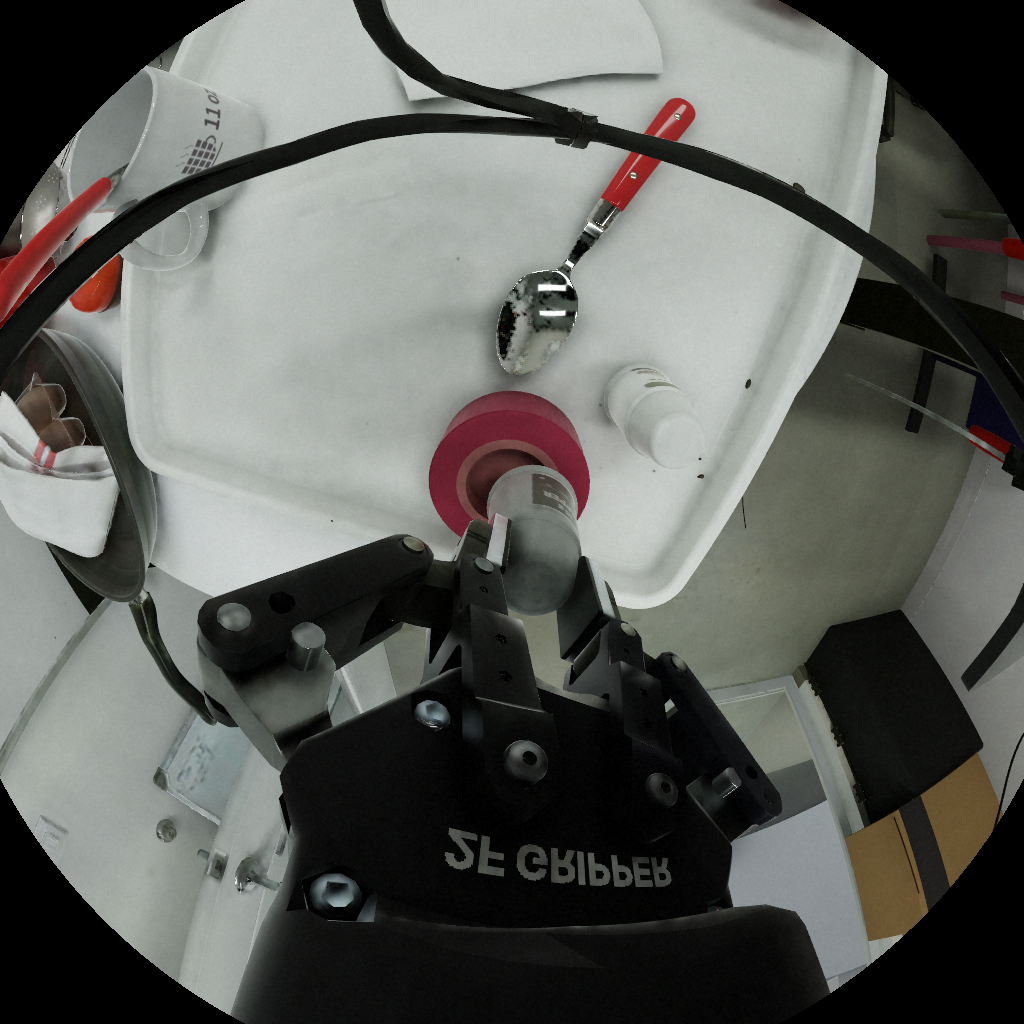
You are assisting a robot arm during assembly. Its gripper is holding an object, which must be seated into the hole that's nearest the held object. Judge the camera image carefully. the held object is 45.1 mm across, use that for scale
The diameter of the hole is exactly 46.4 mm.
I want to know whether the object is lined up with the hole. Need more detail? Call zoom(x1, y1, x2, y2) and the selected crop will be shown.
zoom(380, 360, 670, 650)
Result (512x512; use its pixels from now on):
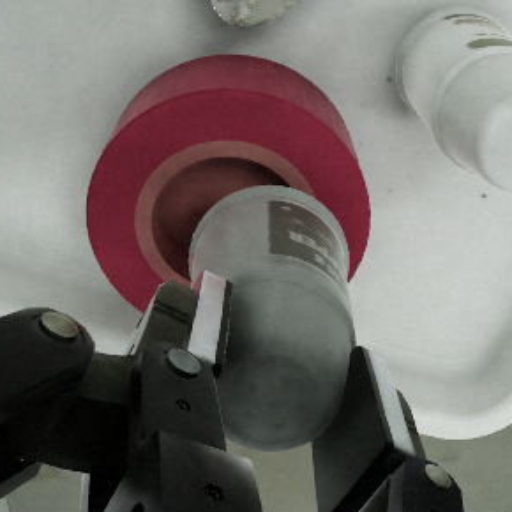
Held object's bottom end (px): [268, 261]
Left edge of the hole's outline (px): [151, 225]
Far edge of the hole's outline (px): [226, 290]
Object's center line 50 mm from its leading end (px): [270, 345]
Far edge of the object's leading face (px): [265, 331]
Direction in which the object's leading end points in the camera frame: [0.04, -0.38, 0.93]
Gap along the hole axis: 16.5 mm
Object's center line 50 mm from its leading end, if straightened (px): [271, 377]
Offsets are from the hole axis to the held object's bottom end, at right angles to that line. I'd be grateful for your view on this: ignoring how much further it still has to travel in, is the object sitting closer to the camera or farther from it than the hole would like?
farther
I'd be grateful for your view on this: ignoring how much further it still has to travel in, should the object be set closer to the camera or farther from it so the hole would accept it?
closer
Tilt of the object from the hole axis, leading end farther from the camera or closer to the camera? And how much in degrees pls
Farther, 10°
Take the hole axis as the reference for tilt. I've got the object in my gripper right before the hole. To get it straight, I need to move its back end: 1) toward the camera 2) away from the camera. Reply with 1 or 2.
2
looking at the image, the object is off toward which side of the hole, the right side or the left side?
the right side
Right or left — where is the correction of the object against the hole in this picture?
Left
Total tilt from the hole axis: 10°
